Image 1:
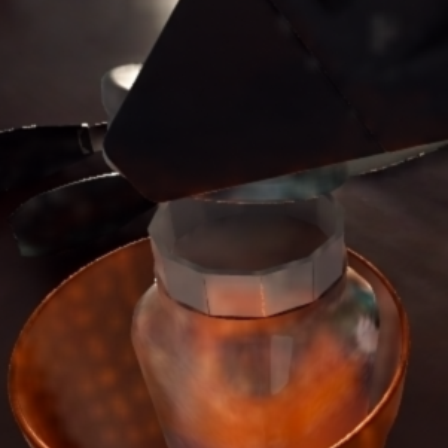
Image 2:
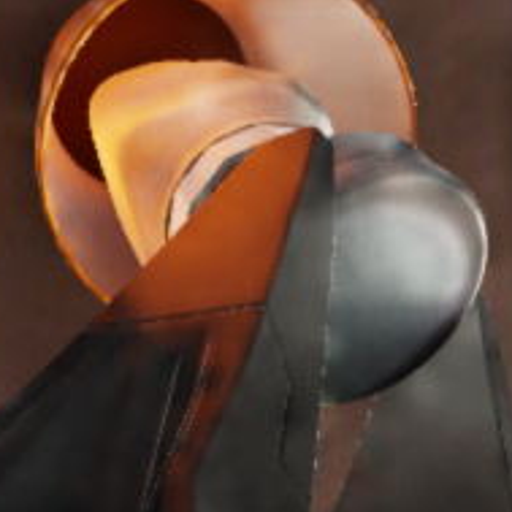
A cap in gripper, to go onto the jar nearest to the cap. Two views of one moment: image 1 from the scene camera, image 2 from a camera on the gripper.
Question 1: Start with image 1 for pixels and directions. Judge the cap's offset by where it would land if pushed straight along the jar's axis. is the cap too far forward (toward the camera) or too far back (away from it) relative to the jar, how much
too far back, 2.9 mm
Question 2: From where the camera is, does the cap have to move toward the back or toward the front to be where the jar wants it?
front
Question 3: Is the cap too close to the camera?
No.
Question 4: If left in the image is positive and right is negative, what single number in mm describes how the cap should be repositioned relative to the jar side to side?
-2.2 mm
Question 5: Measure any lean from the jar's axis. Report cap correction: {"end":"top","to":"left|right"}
{"end":"top","to":"left"}
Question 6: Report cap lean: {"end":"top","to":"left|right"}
{"end":"top","to":"right"}
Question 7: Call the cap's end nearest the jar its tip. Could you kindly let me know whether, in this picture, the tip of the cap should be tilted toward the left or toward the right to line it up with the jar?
The tip should be tilted toward the right.
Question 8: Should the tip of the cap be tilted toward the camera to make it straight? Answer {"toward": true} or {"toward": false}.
{"toward": false}
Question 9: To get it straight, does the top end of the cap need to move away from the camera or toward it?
Toward
